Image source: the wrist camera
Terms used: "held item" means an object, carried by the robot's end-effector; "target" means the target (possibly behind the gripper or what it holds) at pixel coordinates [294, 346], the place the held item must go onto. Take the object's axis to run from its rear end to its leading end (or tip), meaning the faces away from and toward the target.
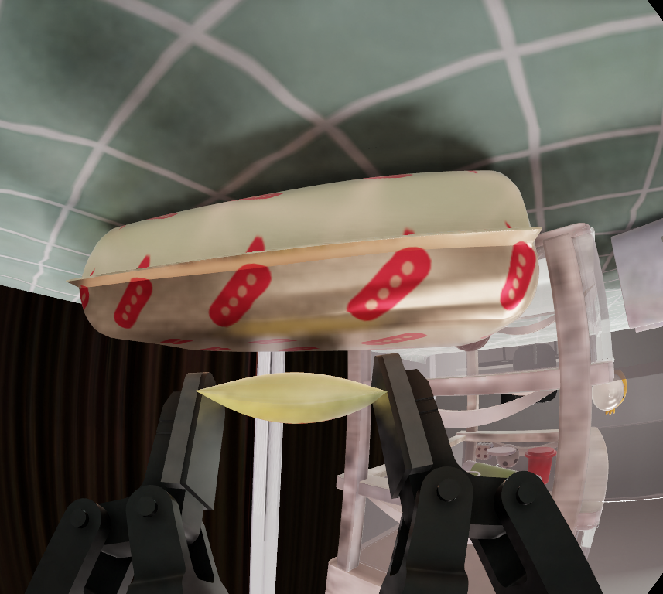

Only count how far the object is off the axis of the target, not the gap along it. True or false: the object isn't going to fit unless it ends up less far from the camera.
False

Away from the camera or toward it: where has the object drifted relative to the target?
Toward it

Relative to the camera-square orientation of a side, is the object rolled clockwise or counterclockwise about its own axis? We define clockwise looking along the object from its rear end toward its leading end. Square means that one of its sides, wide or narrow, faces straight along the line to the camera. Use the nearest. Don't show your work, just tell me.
Counterclockwise

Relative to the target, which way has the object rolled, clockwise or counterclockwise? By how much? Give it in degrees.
Clockwise, 9 degrees

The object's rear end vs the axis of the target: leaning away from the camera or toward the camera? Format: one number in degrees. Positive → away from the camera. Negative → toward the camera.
-8

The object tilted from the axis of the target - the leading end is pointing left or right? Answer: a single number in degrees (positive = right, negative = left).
0

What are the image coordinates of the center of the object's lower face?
[295, 373]

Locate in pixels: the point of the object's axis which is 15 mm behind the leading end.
[294, 423]

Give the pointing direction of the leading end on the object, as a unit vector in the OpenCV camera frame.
[0.04, -0.93, 0.37]

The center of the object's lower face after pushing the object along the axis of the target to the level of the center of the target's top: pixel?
[295, 340]

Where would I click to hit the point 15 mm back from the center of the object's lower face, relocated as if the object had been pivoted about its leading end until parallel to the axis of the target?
[293, 423]

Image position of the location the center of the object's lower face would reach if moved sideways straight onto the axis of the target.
[294, 374]
